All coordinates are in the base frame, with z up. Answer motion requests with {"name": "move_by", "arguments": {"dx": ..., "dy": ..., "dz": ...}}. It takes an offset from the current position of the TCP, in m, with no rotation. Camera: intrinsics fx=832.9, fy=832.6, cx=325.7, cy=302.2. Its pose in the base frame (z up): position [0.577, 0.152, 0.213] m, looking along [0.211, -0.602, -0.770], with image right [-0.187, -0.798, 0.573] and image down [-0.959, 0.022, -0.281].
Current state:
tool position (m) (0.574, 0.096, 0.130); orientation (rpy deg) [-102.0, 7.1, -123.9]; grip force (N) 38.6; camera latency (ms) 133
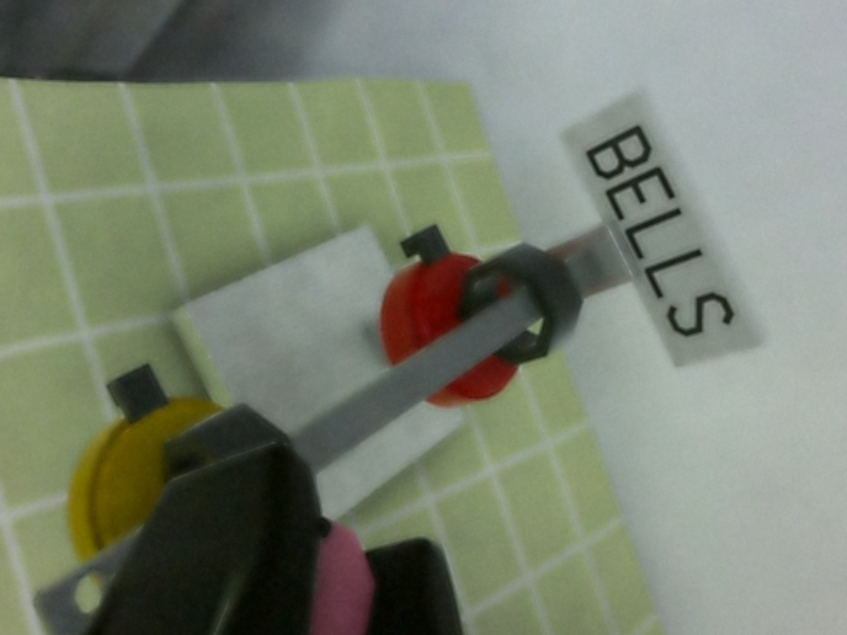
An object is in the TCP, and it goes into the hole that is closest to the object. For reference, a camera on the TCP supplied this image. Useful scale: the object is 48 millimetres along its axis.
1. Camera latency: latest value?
133 ms
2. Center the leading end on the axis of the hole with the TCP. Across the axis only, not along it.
{"name": "move_by", "arguments": {"dx": -0.001, "dy": -0.003, "dz": 0.000}}
